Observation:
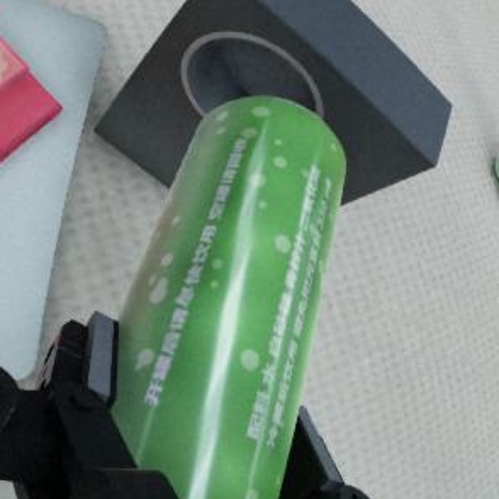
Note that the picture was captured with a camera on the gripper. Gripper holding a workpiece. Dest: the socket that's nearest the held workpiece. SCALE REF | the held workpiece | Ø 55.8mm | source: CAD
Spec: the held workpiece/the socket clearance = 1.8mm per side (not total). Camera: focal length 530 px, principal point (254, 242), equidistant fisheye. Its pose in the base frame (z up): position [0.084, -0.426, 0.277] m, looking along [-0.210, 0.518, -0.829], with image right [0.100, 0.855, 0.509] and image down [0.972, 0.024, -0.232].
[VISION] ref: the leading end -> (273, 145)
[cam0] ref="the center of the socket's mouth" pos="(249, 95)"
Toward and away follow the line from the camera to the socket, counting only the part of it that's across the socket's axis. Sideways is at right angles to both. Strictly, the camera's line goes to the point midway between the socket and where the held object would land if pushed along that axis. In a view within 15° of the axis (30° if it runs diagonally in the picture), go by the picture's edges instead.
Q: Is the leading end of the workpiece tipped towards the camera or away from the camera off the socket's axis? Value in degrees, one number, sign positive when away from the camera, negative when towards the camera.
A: 7

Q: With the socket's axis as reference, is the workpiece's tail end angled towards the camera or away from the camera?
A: Towards

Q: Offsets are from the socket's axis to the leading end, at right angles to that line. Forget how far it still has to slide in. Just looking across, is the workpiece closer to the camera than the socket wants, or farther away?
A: closer

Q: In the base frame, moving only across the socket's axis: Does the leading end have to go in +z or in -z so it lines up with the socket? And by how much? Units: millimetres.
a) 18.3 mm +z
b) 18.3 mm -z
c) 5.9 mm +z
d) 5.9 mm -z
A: b

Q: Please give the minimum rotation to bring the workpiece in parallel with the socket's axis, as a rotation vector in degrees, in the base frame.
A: [5, 7, -7]

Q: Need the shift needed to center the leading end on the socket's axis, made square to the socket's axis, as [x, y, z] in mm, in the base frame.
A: [-8.1, -11.7, -18.3]

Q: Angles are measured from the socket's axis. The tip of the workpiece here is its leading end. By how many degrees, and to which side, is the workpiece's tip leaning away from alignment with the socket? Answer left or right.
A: 8 degrees, left

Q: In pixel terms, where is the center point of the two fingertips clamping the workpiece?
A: (189, 391)

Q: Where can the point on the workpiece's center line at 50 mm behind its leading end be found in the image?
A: (239, 256)

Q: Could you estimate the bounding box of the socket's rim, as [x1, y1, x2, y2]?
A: [186, 37, 316, 146]

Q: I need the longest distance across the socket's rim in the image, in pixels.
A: 141 px

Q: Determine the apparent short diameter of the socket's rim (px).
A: 93 px

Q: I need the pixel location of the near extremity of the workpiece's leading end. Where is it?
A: (300, 102)

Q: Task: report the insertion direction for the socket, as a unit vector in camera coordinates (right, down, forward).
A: [0.40, -0.79, 0.47]

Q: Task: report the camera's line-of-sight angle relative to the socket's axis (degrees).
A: 49°

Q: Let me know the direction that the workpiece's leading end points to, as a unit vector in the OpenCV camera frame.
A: [0.23, -0.81, 0.54]

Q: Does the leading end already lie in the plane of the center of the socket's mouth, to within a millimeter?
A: No

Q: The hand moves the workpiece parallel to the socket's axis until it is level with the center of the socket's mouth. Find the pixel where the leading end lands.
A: (299, 98)
